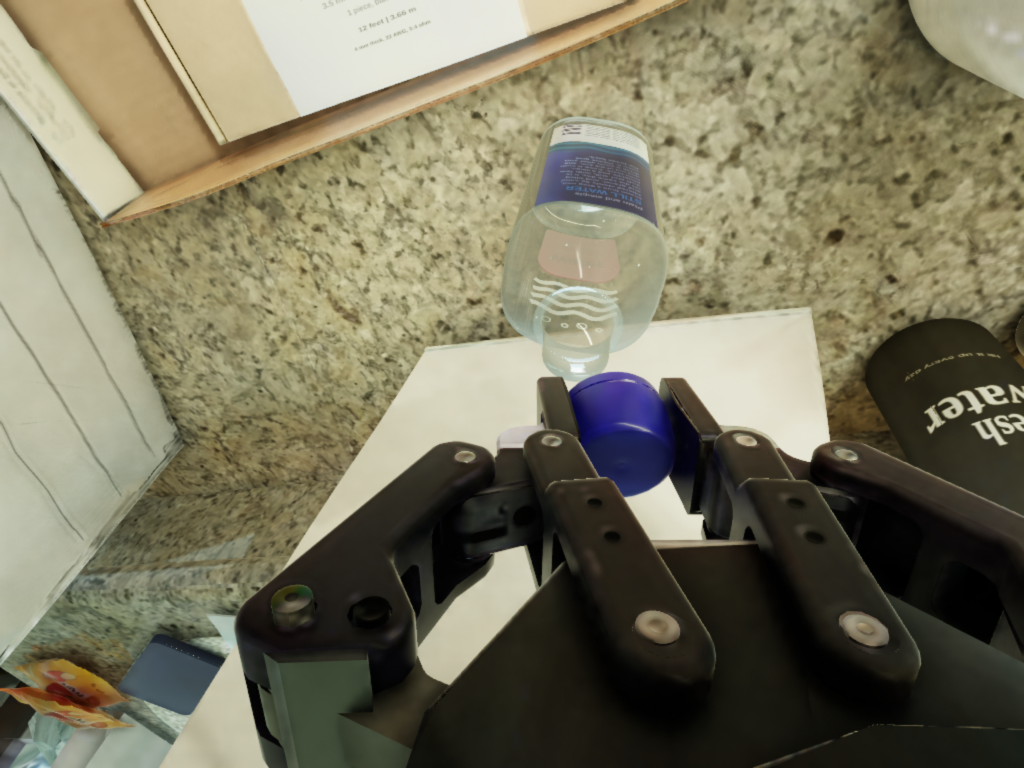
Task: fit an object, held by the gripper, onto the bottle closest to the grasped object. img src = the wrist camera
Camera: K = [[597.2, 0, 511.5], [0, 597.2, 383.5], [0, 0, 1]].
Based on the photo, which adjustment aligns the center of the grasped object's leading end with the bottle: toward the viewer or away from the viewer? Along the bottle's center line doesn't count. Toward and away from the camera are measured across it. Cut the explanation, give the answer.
Away

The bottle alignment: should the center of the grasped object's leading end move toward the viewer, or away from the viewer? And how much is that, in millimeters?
Away, 9.4 mm

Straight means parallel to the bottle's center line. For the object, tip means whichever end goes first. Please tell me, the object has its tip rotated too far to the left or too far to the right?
Too far to the left.

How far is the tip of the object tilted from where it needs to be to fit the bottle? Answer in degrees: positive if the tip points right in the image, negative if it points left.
-8°

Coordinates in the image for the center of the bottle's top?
[575, 355]

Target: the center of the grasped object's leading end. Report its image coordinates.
[609, 408]

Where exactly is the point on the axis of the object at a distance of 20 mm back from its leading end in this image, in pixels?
[620, 460]

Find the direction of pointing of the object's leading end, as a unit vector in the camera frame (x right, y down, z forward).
[-0.02, -0.64, 0.77]

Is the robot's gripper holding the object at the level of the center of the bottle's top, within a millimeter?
No

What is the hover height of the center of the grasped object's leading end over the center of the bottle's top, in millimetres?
37.8 mm

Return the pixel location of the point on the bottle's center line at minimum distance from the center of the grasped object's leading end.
[569, 430]

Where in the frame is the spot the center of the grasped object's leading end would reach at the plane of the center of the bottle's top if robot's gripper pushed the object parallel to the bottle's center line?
[610, 334]
